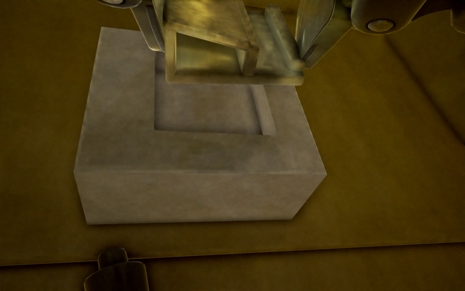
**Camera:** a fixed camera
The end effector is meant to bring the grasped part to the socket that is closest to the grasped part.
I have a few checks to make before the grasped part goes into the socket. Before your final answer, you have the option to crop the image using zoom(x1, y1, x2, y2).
zoom(130, 0, 350, 220)
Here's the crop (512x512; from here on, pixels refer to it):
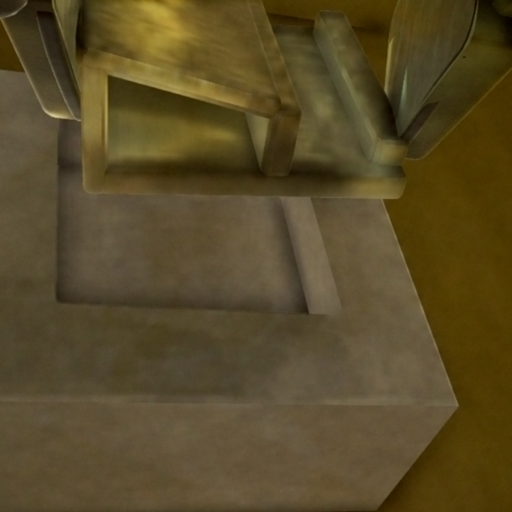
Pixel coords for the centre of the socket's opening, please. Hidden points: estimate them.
(192, 206)
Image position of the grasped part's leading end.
(227, 110)
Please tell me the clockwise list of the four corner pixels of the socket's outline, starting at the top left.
(58, 111), (292, 136), (343, 315), (55, 302)
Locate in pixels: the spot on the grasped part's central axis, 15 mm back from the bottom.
(240, 10)
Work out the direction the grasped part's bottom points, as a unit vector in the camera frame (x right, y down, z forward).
[-0.12, 0.68, 0.72]
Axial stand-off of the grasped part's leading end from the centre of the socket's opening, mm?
18.6 mm
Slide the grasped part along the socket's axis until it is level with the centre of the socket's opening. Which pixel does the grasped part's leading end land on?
(204, 205)
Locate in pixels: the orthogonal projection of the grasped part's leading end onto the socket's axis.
(214, 111)
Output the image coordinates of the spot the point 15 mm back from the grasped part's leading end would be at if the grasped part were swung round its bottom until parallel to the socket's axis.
(251, 15)
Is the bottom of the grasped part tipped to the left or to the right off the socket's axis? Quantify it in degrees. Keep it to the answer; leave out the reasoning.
right, 6 degrees
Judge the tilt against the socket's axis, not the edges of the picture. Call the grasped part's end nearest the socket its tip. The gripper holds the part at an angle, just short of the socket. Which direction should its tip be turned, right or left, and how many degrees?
Left, 6 degrees
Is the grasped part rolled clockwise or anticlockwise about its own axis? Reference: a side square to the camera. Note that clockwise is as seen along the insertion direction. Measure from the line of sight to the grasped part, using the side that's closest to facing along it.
anticlockwise
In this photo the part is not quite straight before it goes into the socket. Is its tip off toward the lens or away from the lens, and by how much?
Toward the lens, 3°
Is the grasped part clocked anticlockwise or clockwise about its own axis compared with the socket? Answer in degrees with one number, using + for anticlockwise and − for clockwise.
-1
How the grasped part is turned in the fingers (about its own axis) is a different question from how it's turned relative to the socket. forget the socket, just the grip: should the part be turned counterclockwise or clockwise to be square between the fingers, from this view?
clockwise
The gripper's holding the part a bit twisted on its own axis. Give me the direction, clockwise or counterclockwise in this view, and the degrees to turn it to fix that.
Clockwise, 10°
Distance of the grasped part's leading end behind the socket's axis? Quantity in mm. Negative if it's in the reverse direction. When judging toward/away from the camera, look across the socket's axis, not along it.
1.2
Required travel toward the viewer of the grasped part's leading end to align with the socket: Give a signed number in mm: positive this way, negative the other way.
1.2
